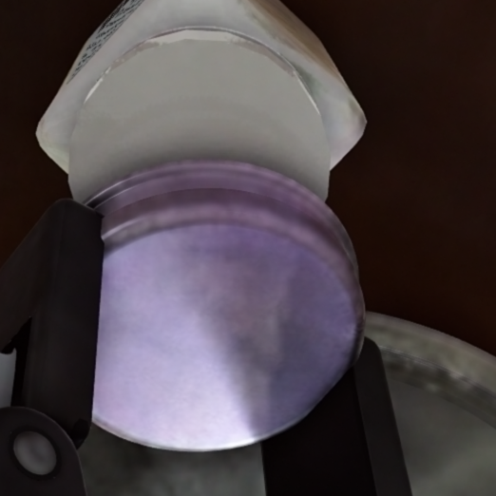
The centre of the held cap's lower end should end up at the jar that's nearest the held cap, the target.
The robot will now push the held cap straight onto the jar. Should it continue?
Not yet. Swing the held cap's tail end 6° to the left and 18° nearer to the camera, pivoting on its leading end. Shift the held cap 14 mm nearer to the camera. Then slide it straight on.
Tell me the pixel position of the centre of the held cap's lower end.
[198, 289]
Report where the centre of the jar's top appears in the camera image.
[198, 168]
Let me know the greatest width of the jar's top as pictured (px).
262 px
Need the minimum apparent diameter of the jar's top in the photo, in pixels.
251 px
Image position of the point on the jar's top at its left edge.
[66, 165]
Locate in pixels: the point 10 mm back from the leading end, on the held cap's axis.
[205, 338]
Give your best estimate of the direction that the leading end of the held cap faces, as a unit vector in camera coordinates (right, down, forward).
[-0.08, -0.51, 0.85]
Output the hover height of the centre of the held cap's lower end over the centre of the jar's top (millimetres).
12 mm
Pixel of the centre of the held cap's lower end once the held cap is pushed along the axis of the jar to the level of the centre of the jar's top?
[199, 259]
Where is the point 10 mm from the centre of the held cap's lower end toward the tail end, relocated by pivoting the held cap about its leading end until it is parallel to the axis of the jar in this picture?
[198, 317]
